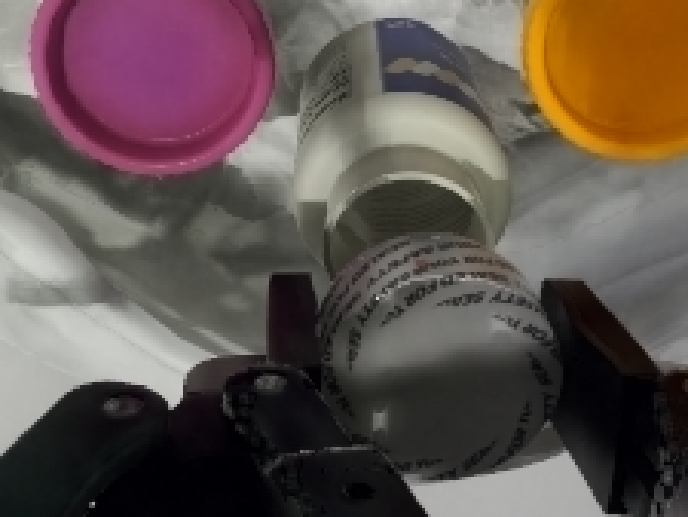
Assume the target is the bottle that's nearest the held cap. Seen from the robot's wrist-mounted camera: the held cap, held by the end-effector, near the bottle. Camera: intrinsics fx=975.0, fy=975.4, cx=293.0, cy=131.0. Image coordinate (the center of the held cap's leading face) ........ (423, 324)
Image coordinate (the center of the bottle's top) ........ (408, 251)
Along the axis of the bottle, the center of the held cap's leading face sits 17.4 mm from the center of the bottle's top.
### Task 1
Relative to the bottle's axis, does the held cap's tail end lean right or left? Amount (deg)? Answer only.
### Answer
right, 4.1 degrees
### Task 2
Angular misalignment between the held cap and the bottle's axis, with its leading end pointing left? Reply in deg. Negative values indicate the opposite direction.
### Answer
4.1
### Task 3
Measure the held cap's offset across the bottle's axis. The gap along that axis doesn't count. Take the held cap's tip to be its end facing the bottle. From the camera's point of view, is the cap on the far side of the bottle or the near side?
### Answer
The far side
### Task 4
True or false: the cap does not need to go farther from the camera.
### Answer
True
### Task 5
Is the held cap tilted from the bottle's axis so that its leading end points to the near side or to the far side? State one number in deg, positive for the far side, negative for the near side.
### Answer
0.4
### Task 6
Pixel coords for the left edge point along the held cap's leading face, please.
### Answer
(319, 341)
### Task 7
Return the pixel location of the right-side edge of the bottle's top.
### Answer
(496, 240)
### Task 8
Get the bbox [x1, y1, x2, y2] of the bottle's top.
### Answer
[322, 173, 495, 324]
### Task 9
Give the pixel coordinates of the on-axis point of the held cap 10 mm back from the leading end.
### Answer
(432, 358)
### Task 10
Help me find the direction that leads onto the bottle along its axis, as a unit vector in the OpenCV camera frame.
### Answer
[0.04, -0.39, 0.92]
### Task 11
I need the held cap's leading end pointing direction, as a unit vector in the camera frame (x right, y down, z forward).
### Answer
[-0.03, -0.37, 0.93]
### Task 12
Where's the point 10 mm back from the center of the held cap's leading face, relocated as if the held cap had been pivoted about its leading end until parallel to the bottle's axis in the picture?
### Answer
(428, 359)
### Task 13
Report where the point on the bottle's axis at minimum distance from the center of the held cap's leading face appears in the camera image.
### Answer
(415, 301)
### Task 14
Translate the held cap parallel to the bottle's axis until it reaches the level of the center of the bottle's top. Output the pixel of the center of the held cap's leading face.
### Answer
(415, 272)
